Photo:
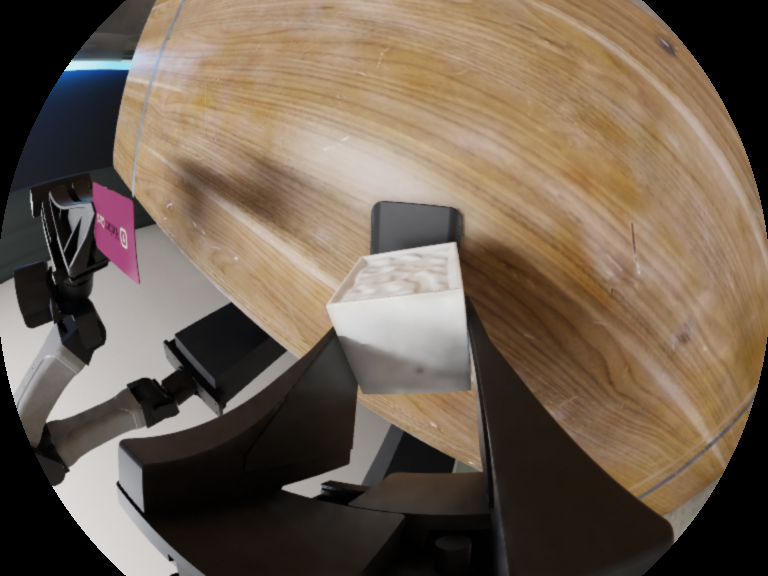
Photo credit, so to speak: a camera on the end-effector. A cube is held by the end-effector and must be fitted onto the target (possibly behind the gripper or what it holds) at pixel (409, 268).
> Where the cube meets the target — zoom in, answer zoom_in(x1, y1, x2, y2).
zoom_in(330, 160, 550, 380)
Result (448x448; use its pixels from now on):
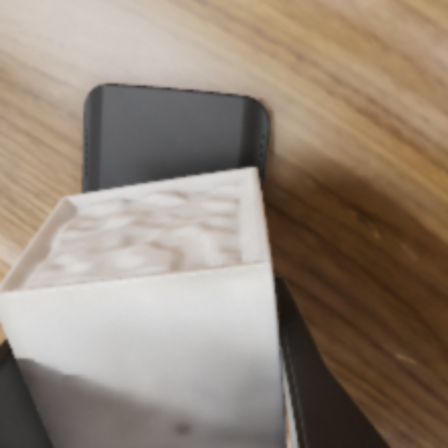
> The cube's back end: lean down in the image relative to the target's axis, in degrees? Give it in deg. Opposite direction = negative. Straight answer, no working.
+6
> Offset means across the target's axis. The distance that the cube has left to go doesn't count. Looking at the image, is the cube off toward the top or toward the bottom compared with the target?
It's off toward the bottom of the image.
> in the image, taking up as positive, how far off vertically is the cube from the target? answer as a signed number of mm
-2 mm
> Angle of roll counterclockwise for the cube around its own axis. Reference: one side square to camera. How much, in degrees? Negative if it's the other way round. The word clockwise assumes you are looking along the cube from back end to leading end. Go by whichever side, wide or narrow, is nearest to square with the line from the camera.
+20
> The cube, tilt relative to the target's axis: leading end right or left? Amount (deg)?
9 degrees left
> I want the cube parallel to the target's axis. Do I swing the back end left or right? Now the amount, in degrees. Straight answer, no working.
9 degrees left
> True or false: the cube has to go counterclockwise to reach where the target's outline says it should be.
False.
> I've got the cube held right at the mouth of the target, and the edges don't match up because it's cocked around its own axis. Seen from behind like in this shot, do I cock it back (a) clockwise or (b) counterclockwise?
a
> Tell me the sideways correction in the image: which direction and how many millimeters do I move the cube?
Left, 13 mm
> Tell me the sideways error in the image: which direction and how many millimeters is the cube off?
Right, 13 mm
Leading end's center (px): (175, 268)
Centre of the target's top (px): (162, 221)
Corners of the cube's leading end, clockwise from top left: (62, 196), (257, 165), (277, 335), (108, 351)
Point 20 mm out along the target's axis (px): (145, 239)
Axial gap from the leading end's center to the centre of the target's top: 34 mm
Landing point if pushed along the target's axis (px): (200, 231)
